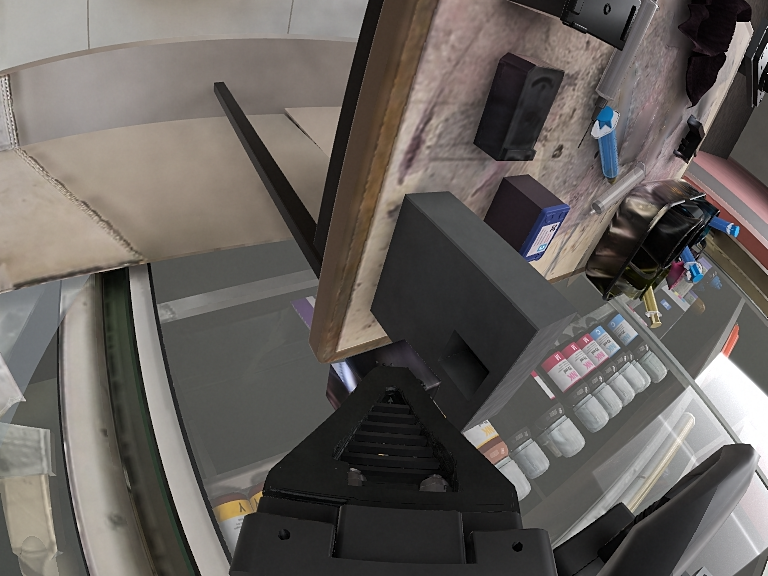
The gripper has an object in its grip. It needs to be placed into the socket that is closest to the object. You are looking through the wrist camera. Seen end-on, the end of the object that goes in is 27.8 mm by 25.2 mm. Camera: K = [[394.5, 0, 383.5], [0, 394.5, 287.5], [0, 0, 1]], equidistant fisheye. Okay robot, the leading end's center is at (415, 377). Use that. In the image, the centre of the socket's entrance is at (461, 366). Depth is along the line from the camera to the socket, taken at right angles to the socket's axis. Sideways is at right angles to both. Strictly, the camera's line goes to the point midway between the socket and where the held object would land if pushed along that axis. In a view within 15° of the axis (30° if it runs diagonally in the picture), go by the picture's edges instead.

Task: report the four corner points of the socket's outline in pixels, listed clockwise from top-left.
(454, 329), (489, 372), (468, 401), (437, 360)
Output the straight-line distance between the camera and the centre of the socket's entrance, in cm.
20.0 cm
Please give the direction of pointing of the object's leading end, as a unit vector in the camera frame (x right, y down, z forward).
[0.82, -0.19, 0.54]
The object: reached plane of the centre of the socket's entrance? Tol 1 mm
No
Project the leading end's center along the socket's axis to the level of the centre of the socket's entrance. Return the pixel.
(463, 358)
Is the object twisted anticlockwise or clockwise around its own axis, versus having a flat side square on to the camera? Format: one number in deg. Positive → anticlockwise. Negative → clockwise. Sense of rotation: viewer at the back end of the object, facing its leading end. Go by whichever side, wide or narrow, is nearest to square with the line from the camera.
30.1
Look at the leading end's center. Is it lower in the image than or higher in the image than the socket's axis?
Higher
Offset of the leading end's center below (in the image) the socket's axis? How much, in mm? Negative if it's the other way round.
-3
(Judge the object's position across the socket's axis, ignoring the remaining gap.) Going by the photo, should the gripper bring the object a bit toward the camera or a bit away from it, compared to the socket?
A bit away from the camera, 3 mm.
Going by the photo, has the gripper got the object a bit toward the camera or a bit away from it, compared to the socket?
A bit toward the camera, 3 mm.
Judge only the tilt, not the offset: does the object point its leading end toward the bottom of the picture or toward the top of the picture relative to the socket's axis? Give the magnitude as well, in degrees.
0.8 deg up
